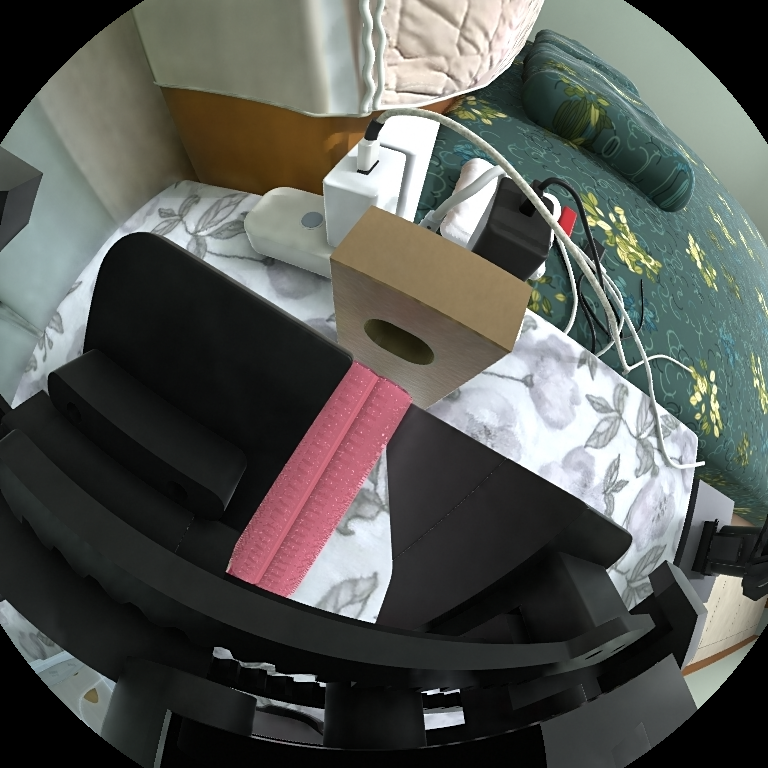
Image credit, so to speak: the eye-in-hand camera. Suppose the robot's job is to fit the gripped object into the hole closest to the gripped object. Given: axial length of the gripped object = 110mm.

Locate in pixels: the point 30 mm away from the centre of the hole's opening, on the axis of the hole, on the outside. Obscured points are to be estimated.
[359, 414]
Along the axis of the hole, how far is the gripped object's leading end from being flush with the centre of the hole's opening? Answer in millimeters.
17.4 mm
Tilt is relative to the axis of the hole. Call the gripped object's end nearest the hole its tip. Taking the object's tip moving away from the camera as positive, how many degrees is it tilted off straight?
-8°
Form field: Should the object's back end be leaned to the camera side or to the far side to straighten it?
The back end should be leaned 8° to the camera side.
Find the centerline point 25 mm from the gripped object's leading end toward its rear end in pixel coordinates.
[339, 442]
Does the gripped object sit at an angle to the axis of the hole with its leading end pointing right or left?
Right
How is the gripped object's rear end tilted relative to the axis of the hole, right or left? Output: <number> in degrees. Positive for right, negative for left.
-2
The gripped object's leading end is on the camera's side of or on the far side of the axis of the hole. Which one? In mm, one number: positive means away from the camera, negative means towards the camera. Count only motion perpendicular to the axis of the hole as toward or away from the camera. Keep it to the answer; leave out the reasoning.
-8.5
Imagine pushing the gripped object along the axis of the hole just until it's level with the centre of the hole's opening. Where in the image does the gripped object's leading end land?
[401, 334]
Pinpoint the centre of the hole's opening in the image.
[398, 343]
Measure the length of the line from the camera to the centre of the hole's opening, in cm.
11.6 cm
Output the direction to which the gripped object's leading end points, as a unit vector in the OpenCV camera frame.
[0.51, -0.86, 0.10]
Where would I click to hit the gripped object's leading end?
[378, 377]
